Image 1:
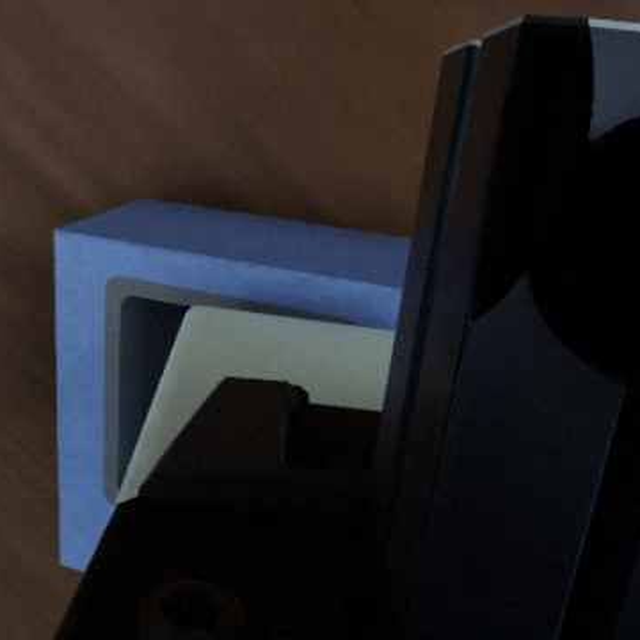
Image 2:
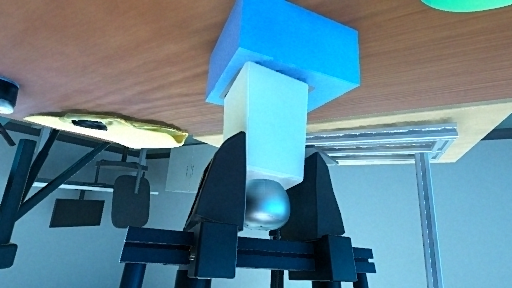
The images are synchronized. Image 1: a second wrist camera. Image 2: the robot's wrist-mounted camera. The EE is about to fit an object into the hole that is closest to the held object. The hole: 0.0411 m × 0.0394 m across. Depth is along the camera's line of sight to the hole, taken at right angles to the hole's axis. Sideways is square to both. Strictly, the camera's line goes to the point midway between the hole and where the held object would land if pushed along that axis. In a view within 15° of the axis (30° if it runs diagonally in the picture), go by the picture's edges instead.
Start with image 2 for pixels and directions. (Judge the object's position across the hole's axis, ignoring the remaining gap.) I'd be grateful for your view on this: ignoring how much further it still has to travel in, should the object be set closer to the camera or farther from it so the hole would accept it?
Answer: farther
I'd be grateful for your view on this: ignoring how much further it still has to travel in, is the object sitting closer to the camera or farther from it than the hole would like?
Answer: closer
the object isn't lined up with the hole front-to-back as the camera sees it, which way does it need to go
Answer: back, away from the camera
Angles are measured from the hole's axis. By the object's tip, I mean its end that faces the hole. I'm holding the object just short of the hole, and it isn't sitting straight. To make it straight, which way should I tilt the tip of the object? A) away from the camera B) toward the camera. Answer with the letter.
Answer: B
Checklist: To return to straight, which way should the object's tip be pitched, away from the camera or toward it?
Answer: The tip should be pitched 15° toward the camera.
